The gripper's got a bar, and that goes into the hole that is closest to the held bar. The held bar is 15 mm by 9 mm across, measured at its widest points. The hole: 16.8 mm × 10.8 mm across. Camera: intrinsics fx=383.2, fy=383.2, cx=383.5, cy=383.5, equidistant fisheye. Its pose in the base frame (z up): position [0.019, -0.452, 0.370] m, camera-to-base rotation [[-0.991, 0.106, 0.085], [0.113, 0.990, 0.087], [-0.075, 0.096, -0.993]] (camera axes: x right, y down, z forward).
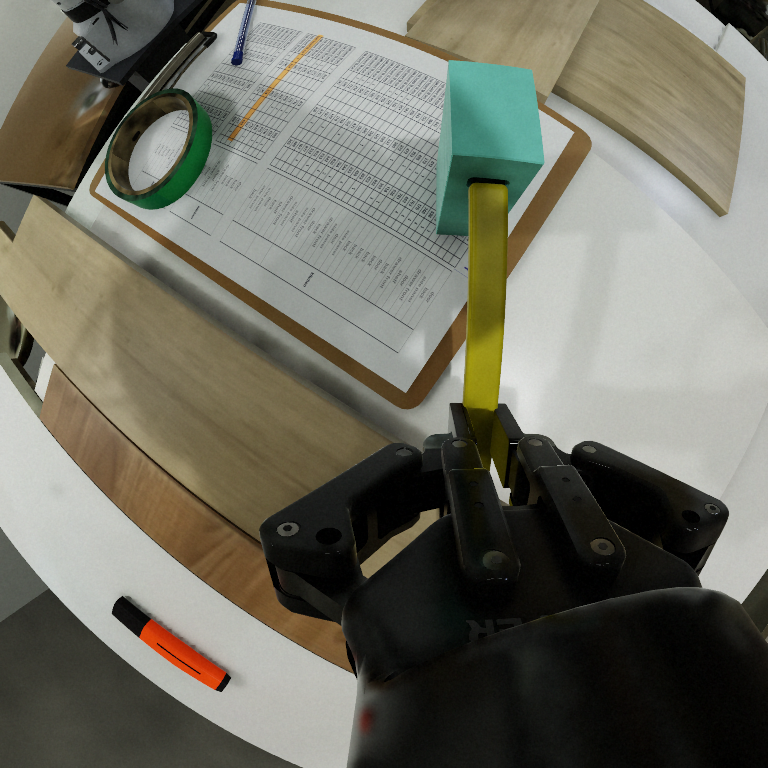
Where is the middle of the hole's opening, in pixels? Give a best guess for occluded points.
(487, 184)
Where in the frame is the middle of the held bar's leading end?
(487, 184)
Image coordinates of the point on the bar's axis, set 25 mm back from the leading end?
(487, 246)
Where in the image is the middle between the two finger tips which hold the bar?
(476, 423)
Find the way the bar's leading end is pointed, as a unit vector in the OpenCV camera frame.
[-0.01, -0.94, -0.34]
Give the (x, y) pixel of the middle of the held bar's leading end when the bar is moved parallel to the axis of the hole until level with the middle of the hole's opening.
(487, 181)
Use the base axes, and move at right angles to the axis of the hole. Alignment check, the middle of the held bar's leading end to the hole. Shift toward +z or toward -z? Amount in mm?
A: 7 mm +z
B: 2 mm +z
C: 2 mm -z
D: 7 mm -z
C
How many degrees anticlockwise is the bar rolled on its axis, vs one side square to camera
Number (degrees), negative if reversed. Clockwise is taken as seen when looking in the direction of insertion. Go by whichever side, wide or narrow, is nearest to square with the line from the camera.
-10.4
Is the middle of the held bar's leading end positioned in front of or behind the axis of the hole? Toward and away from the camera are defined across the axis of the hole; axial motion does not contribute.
in front
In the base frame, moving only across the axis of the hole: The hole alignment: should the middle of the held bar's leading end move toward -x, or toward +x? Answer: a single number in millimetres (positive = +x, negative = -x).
0
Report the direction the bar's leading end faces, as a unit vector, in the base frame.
[-0.12, -0.96, 0.24]
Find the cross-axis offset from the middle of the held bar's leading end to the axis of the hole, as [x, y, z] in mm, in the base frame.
[-0.4, 0.1, -2.1]
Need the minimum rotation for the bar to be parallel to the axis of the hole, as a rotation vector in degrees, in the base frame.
[14, -2, -2]
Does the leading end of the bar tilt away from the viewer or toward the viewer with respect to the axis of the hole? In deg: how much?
toward, 14.1°
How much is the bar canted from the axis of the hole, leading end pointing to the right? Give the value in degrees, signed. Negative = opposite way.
1.2
